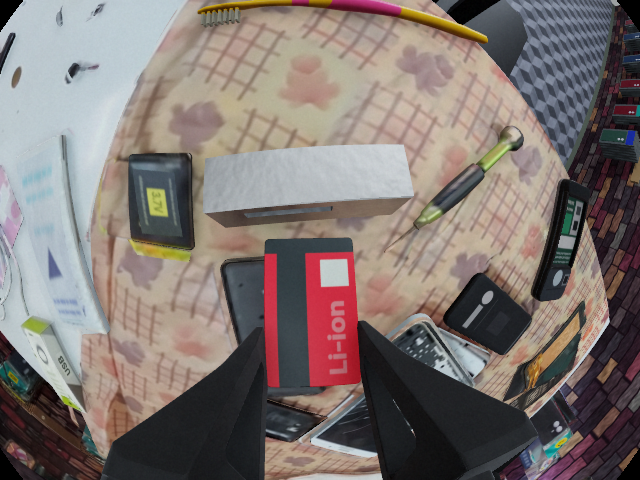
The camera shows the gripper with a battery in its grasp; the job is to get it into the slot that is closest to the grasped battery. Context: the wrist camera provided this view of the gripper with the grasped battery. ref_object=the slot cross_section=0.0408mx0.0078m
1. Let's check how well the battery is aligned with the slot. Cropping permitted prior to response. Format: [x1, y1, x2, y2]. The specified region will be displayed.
[150, 190, 410, 450]
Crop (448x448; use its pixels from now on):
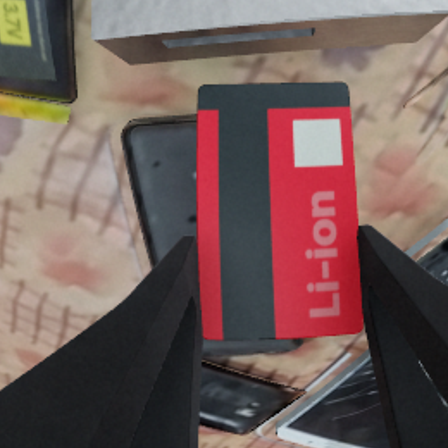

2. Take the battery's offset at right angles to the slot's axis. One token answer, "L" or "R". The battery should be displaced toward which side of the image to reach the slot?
L

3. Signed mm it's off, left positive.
-8.1 mm

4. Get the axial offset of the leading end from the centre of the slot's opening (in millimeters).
13.8 mm

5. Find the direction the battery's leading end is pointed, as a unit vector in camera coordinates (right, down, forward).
[-0.04, -0.95, 0.32]

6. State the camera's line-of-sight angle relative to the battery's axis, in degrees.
71.4 degrees

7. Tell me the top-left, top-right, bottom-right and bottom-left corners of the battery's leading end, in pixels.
(197, 84), (348, 81), (344, 88), (200, 91)

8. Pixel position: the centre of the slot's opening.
(238, 37)

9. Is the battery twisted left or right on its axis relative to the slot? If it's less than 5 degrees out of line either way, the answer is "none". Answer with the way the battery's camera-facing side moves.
none

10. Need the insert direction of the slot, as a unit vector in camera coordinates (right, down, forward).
[-0.09, -0.98, 0.15]

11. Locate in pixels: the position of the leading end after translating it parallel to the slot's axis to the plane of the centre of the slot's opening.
(269, 35)

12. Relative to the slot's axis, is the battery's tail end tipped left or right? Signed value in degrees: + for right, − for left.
-3.3

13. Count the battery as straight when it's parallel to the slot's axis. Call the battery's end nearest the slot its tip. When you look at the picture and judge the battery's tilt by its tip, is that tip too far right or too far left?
The tip is too far right.

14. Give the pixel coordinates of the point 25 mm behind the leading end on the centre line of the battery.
(276, 181)

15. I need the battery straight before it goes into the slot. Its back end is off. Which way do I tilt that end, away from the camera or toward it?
Away from the camera.

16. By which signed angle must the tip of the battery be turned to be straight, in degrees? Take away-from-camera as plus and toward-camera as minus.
-9.5°

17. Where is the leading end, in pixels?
(273, 86)
